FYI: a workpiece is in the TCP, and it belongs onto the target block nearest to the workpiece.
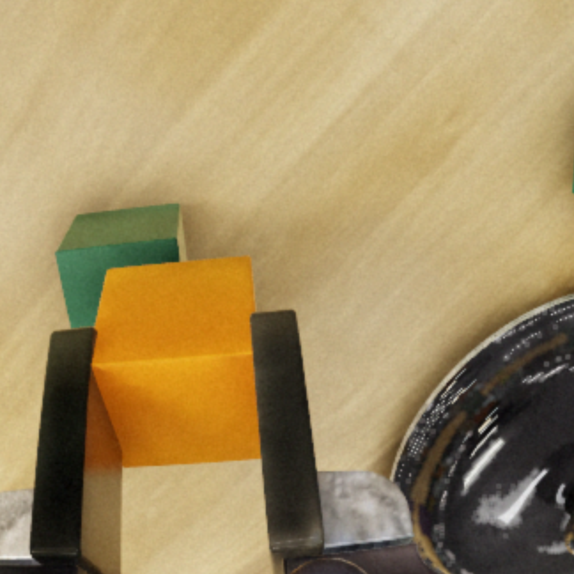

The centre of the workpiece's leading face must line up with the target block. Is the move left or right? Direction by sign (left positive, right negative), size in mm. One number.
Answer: 12.9

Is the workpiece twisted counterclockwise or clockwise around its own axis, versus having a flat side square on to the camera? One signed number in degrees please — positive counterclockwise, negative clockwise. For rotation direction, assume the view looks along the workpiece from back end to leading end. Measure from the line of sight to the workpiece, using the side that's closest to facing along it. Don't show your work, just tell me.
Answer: 9.9

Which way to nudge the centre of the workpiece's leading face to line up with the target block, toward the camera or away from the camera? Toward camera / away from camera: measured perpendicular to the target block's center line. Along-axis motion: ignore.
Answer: away

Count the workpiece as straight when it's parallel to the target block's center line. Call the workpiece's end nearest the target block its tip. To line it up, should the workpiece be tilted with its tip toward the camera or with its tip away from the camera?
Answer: Tilt it 13.1° with its tip away from the camera.

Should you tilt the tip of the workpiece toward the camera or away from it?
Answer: away

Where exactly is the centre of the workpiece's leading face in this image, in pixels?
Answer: (187, 316)

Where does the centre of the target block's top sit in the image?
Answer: (124, 301)

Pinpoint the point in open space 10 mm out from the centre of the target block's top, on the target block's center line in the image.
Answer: (119, 324)

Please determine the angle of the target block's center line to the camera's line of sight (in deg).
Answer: 26.4°

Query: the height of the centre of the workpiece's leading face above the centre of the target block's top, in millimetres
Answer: 11.1 mm

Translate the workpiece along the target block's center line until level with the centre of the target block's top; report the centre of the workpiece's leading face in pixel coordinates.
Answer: (188, 291)

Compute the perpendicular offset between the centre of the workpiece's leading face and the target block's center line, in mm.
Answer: 13.6 mm
